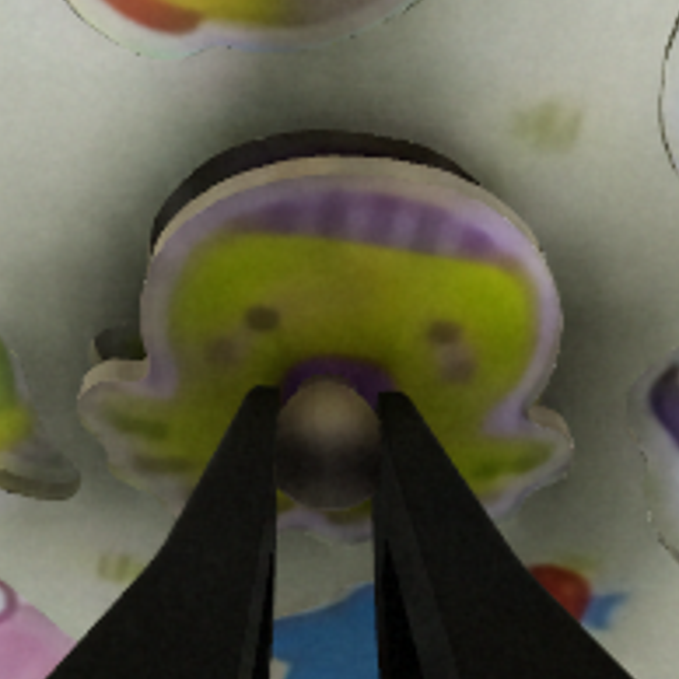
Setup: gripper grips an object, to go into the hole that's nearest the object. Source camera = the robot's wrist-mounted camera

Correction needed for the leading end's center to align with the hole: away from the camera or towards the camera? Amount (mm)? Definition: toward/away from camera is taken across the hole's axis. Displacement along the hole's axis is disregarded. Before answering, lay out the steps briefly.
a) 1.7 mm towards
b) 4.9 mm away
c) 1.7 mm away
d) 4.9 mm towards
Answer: Leading end at x=333, y=374, hole at x=322, y=341
Gap along the axis ≈ 12.5 mm
Pushed straight in, it lands at x=329, y=310
Its miss has a component of 30.2 px towards the camera
Scale that way ≈ 6.21 px/mm
Offset = 30.2 / 6.21 = 4.9 mm
Answer: b
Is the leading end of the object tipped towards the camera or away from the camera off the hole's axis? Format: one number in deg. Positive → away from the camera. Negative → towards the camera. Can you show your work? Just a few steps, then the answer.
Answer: Leading end at x=333, y=374
10 mm back along its center line: x=335, y=439
If it were straight, that would be at x=337, y=434
The difference has a component of 5.0 px away from the camera
At about 7.04 px/mm, that's 5.0 / 7.04 = 0.7 mm
Its tail end leans asin(0.7 / 10) = 4° that way, so its leading end points towards the camera
Answer: -4
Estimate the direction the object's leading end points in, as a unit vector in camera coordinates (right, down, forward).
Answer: [0.04, -0.47, 0.88]
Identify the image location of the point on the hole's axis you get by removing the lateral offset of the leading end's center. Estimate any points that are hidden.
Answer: x=325, y=406
